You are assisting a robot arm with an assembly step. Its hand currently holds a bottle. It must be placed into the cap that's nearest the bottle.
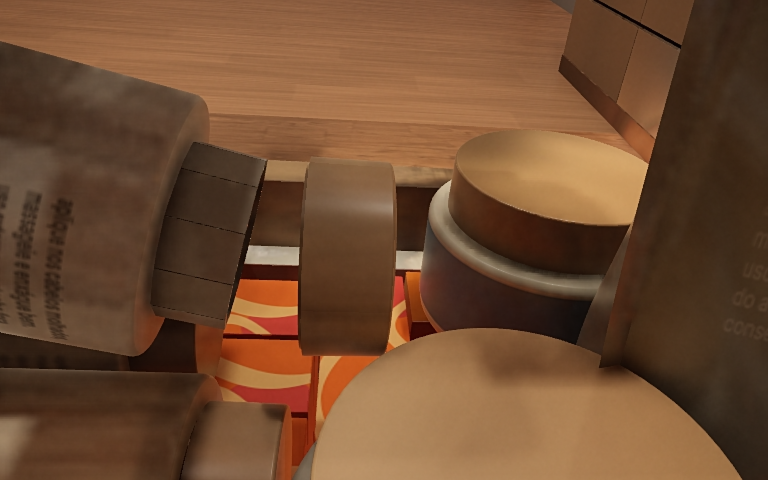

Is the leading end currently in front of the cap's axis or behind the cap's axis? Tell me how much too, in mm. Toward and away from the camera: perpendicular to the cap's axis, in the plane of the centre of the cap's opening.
Hard to tell from this view: somewhere between 8 mm in front and 10 mm behind. A closer look or another angle would help.

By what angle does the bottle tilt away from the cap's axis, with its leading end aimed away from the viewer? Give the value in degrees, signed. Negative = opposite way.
7

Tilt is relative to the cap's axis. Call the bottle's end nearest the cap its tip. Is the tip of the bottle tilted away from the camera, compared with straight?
Yes

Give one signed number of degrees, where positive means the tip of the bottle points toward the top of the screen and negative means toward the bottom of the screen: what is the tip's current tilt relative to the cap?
-11

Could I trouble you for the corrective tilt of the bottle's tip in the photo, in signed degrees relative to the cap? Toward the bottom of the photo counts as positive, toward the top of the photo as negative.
-11°
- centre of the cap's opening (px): [305, 255]
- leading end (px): [247, 243]
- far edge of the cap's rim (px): [309, 255]
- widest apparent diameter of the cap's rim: 180 px
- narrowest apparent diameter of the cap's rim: 10 px
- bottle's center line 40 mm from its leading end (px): [60, 200]
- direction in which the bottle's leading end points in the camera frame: [0.96, 0.23, 0.19]
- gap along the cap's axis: 13 mm
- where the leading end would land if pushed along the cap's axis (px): [305, 245]
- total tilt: 13°
